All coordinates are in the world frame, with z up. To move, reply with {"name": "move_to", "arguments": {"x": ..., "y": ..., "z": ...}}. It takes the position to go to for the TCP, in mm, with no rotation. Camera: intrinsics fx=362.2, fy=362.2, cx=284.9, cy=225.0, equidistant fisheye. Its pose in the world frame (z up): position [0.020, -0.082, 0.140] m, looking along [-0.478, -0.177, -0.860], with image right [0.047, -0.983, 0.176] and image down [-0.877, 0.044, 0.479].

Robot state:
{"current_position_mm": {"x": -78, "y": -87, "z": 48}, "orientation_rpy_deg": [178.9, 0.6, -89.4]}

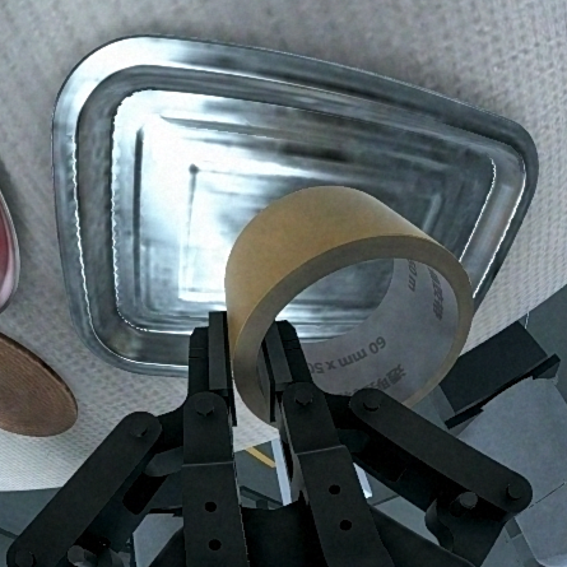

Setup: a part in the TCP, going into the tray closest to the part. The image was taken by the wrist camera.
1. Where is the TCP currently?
{"x": -78, "y": -87, "z": 48}
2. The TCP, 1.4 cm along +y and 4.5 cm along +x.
{"name": "move_to", "arguments": {"x": -33, "y": -73, "z": 48}}
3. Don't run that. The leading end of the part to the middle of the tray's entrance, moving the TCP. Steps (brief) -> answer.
Now at {"x": -78, "y": -87, "z": 48}
Move by {"x": 0, "y": -3, "z": -13}
x: -78 + 0 = -78
y: -87 - 3 = -90
z: 48 - 13 = 35
=> {"name": "move_to", "arguments": {"x": -78, "y": -90, "z": 35}}
